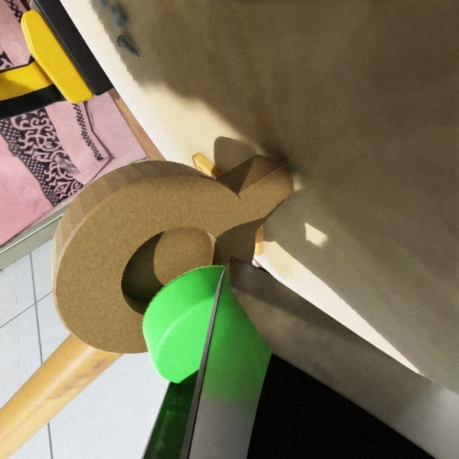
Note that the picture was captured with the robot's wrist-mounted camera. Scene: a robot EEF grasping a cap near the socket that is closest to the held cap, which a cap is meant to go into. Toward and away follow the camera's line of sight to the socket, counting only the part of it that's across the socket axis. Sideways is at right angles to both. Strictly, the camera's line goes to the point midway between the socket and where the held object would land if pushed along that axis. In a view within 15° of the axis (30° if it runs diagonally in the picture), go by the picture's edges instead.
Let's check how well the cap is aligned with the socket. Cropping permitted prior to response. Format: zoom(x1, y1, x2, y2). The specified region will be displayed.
zoom(110, 170, 360, 420)
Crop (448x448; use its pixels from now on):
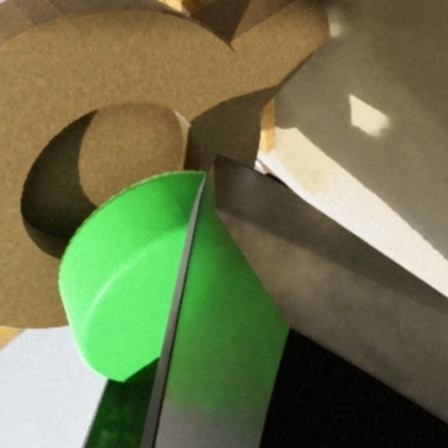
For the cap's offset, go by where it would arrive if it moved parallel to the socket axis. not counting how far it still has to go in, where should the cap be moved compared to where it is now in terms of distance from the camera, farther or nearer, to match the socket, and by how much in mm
nearer, 5.2 mm
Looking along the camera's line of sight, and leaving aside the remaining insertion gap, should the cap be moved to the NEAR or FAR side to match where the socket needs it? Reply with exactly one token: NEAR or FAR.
NEAR
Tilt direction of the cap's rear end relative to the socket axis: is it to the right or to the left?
left
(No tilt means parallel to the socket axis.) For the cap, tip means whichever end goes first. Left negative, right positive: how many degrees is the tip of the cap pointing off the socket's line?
5°
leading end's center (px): [160, 252]
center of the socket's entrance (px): [120, 186]
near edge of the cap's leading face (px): [118, 192]
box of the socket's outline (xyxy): [21, 100, 200, 263]
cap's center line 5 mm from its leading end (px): [172, 274]
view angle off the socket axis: 42°
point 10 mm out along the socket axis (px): [143, 218]
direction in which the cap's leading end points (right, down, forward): [-0.47, -0.46, 0.76]
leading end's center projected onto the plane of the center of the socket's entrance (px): [128, 205]
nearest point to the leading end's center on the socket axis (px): [153, 232]
